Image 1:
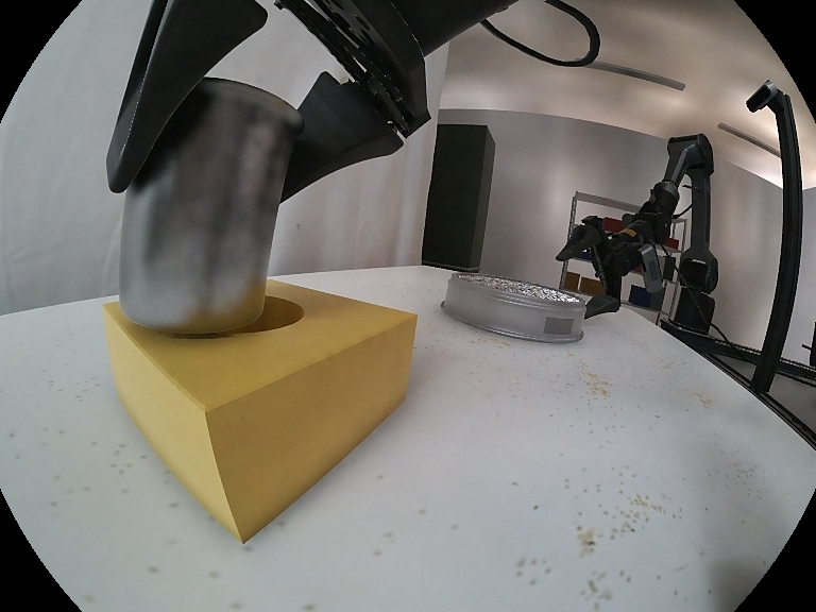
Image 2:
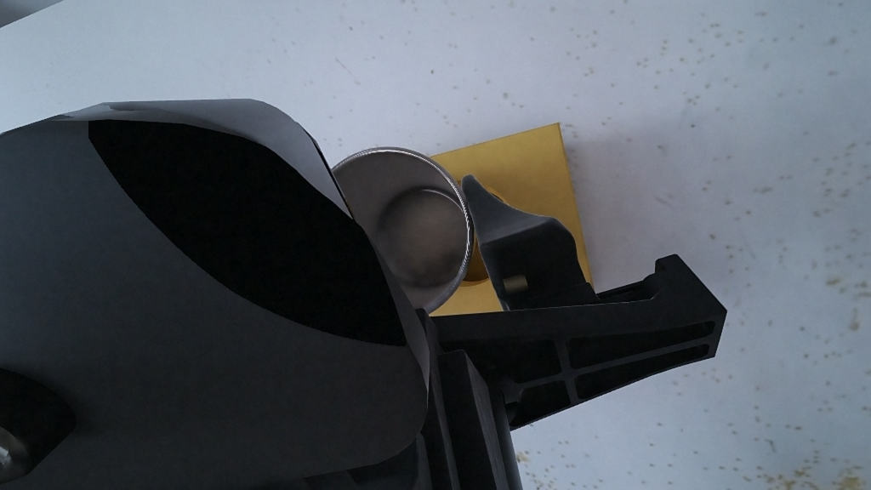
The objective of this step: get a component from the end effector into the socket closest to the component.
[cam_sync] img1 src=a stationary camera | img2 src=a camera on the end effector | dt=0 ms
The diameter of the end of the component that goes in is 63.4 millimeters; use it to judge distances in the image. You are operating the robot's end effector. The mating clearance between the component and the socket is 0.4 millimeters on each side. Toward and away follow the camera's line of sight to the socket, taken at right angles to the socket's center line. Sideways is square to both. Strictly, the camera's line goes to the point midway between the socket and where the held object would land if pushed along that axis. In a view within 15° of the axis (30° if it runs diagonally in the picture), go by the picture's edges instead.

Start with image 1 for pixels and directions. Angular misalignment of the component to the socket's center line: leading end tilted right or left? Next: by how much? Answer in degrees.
4° left
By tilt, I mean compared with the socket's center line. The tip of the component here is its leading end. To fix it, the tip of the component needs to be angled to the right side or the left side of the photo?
It needs to be angled to the right side.
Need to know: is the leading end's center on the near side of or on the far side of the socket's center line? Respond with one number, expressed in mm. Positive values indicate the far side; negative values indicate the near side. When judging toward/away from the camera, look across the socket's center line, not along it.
-9.3
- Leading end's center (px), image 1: [191, 310]
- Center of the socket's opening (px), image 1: [236, 309]
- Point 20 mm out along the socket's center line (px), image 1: [236, 264]
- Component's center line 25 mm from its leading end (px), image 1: [195, 248]
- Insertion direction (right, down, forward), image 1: [-0.13, 0.97, 0.22]
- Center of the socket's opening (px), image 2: [462, 233]
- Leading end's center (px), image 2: [425, 236]
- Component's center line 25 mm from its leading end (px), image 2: [416, 236]
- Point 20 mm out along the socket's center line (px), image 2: [456, 232]
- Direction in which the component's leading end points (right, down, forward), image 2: [0.17, -0.02, 0.98]
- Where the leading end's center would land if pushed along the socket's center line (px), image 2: [426, 237]
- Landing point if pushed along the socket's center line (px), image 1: [191, 316]
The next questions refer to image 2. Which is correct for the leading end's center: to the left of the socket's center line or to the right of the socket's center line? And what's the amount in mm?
22.3 mm left
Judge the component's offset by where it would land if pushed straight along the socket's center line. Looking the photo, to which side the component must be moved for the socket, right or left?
Right
